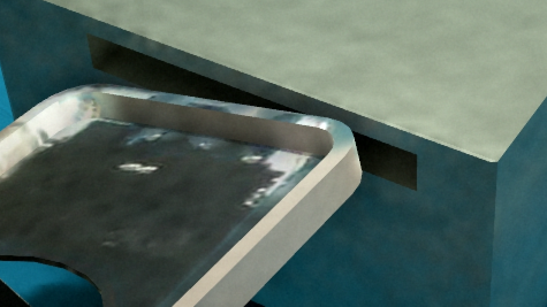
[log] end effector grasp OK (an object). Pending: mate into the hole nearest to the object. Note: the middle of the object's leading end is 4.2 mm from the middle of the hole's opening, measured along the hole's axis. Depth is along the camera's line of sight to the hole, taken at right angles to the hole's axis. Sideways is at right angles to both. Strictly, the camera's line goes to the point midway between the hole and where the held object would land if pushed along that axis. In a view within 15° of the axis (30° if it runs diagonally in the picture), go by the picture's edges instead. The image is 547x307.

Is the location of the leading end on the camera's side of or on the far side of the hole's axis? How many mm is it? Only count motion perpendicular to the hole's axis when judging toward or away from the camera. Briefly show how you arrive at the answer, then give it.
Leading end at [217, 116], hole at [243, 108]
Gap along the axis ≈ 4.2 mm
Pushed straight in, it lands at [229, 105]
Its miss has a component of 8.2 px away from the camera
Scale that way ≈ 2.94 px/mm
Offset = 8.2 / 2.94 = 2.8 mm
Answer: 2.8 mm to the far side
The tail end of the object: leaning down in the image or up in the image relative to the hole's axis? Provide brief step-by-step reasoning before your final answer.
Leading end at [217, 116]
50 mm back along its center line: [48, 259]
If it were straight, that would be at [55, 273]
The difference has a component of 14.8 px up in the image
At about 5.6 px/mm, that's 14.8 / 5.6 = 2.6 mm
Its tail end leans asin(2.6 / 50) = 3° that way, so its leading end points down in the image
Answer: up
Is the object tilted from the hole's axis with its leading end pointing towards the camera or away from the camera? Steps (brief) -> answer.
If it were straight, the object would be seen about 54° from end-on
It's seen about 52° from end-on
Its tail end leans 54 - 52 = 2° towards the camera, so its leading end points away from the camera
Answer: away
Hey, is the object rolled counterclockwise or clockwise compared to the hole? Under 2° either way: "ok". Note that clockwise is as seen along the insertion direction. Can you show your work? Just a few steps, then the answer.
Across its leading end, its midline runs from [212, 99] to [222, 133]
Matched to the hole, that would run from [216, 100] to [218, 132]
So it's rolled about 14° counterclockwise
Answer: counterclockwise
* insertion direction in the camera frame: [0.51, -0.56, 0.66]
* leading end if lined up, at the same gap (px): [231, 119]
